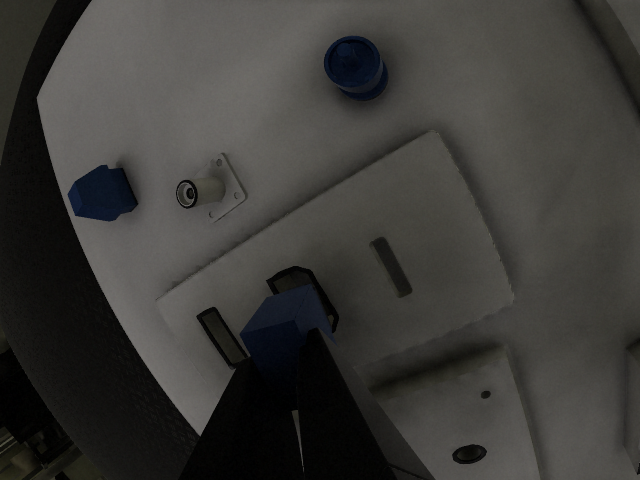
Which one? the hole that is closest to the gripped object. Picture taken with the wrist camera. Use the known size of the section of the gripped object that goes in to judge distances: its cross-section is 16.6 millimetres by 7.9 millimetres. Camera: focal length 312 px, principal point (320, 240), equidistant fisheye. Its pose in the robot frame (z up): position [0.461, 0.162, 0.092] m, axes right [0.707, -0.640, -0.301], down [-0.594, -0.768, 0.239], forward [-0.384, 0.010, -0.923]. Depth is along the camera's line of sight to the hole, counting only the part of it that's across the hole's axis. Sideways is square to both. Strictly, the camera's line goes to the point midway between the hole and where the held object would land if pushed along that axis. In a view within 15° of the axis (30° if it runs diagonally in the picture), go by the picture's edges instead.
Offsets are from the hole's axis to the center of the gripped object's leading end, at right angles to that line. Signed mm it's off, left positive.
-2.8 mm

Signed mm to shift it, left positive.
2.8 mm

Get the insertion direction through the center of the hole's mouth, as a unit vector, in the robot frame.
[0.00, 0.00, -1.00]

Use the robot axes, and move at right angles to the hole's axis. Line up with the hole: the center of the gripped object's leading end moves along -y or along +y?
+y

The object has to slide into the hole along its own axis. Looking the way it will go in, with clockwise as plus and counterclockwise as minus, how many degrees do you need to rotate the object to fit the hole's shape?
-10°

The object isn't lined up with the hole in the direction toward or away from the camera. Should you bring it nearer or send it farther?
Farther

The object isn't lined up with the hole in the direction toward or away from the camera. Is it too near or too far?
Too near

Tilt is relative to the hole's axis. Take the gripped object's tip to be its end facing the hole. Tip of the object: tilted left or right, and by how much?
Left by 7°

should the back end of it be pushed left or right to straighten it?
left

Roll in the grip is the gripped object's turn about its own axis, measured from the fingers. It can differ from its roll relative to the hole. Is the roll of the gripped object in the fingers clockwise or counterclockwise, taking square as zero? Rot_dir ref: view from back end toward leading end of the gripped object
Clockwise

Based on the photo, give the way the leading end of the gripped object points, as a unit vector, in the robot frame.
[-0.13, 0.10, -0.99]

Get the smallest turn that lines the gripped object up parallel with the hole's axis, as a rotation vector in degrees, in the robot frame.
[-6, -8, 0]

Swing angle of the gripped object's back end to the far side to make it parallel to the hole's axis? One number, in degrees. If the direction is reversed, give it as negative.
6
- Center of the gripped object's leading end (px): (310, 312)
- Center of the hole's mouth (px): (304, 304)
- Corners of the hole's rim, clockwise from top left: (271, 282), (303, 266), (338, 325), (305, 337)
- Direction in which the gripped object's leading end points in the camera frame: [0.14, -0.23, 0.96]
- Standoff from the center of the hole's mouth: 5.0 mm
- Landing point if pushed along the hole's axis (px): (316, 304)
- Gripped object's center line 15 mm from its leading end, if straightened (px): (289, 340)
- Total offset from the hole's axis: 3.6 mm
